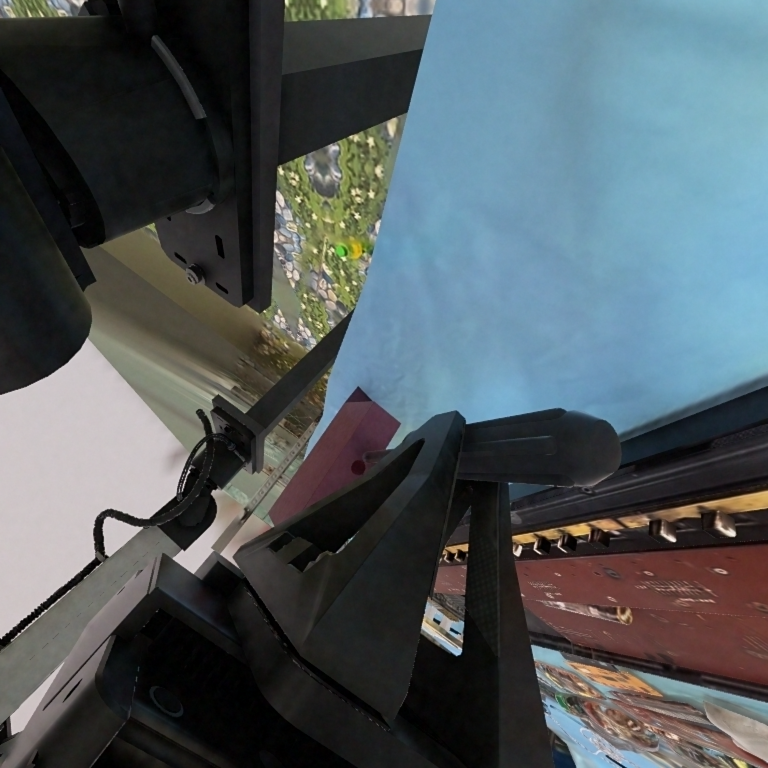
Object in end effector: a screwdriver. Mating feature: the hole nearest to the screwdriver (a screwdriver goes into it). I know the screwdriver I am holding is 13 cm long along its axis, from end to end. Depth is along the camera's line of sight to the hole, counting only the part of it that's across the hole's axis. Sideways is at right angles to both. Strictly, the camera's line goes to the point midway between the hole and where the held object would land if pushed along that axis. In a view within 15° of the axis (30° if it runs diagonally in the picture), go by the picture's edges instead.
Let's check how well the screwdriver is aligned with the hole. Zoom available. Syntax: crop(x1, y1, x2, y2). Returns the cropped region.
crop(310, 410, 410, 510)
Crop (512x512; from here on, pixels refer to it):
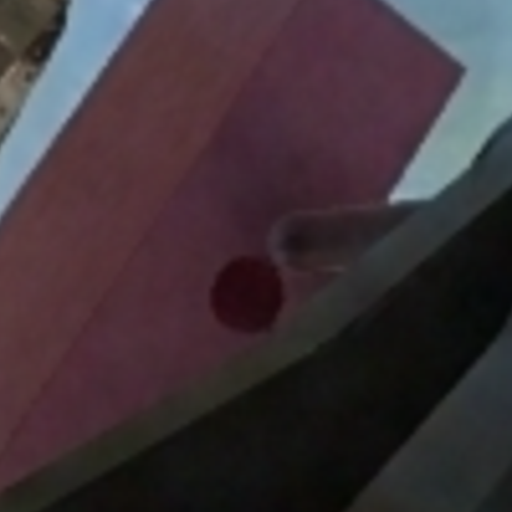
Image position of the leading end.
(288, 243)
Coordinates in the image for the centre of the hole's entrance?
(248, 295)
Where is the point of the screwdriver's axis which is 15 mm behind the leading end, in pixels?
(351, 239)
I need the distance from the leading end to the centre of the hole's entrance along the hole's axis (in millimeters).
1.7
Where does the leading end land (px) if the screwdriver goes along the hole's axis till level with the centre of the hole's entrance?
(282, 241)
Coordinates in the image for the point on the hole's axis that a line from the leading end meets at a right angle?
(254, 298)
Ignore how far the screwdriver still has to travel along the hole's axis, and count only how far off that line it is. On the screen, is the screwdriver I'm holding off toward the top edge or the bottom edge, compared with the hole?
top
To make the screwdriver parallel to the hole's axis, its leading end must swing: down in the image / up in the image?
Up
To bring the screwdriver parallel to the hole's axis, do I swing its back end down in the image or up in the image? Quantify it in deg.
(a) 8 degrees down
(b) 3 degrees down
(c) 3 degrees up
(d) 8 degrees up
a
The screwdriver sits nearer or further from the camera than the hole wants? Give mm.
Further, 1.8 mm.
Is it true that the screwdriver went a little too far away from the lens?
Yes
